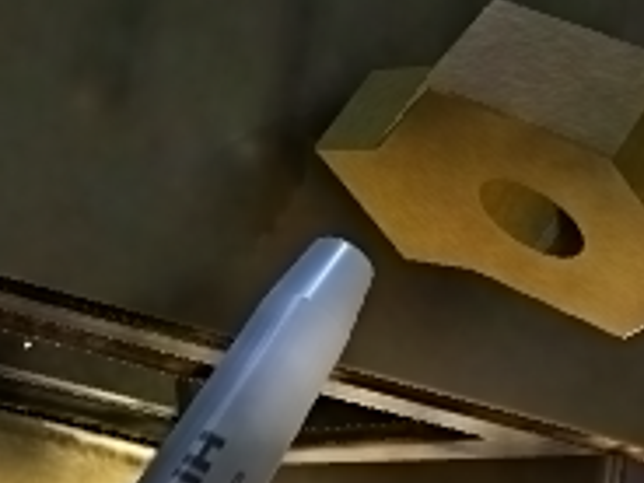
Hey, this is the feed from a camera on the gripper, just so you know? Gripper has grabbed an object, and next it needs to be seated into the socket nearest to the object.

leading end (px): (343, 259)
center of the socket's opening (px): (530, 218)
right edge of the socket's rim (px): (581, 253)
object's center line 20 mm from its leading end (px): (275, 368)
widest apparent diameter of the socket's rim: 120 px
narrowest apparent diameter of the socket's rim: 53 px
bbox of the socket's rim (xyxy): [478, 179, 584, 257]
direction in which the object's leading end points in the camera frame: [0.53, -0.66, 0.53]
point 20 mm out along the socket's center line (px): (454, 329)
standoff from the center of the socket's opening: 19.8 mm
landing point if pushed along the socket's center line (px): (420, 154)
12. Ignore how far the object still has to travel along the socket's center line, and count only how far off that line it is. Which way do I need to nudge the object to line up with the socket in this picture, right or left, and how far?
Right, 17.3 mm
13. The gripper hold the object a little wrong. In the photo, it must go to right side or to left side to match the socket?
Right side
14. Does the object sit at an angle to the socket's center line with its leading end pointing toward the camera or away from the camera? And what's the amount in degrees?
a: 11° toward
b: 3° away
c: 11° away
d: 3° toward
c
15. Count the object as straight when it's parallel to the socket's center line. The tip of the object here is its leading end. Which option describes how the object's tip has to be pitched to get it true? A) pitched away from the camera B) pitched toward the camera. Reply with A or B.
B
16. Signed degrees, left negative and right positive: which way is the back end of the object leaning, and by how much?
+4°
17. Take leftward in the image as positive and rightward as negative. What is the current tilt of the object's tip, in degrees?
4°
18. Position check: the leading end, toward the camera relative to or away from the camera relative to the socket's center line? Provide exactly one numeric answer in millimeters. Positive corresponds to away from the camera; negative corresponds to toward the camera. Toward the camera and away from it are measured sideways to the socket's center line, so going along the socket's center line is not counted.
2.7
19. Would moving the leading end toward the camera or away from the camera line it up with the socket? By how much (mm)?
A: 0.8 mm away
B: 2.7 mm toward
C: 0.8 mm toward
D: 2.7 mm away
B
